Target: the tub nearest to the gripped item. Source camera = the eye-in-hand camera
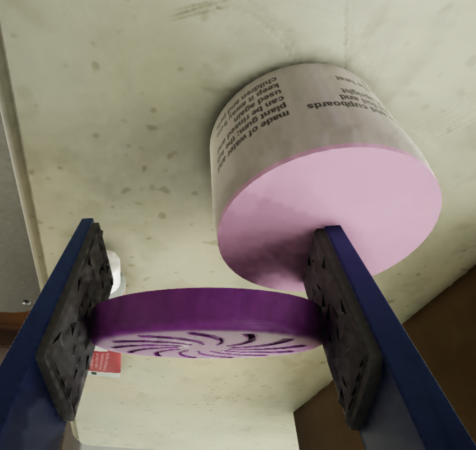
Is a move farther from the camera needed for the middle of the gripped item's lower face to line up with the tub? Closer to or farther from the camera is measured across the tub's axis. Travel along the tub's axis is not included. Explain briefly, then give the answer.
Leading end at (203, 317), tub at (322, 233)
Gap along the axis ≈ 15.8 mm
Pushed straight on, it lands at (200, 271)
Its miss has a component of 19.0 px farther from the camera
Scale that way ≈ 2.12 px/mm
Offset = 19.0 / 2.12 = 9.0 mm
=> No

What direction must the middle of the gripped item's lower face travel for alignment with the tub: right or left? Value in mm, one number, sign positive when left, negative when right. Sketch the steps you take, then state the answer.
Leading end at (203, 317), tub at (322, 233)
Gap along the axis ≈ 15.8 mm
Pushed straight on, it lands at (200, 271)
Its miss has a component of 126.0 px left
Scale that way ≈ 3.53 px/mm
Offset = 126.0 / 3.53 = 35.7 mm
=> -35.7

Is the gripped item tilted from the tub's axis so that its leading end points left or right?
Right

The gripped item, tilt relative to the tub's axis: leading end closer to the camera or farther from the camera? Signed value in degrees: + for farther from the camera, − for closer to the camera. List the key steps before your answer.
If it were straight, the gripped item would be seen about 60° from end-on
It's seen about 79° from end-on
Its rear end leans 79 - 60 = 19° farther from the camera, so its leading end points closer to the camera
=> -19
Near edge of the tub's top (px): (322, 150)
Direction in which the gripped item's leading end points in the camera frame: [0.02, -0.91, 0.42]
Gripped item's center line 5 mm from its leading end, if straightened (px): (204, 333)
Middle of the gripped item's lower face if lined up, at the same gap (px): (339, 281)
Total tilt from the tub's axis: 18°
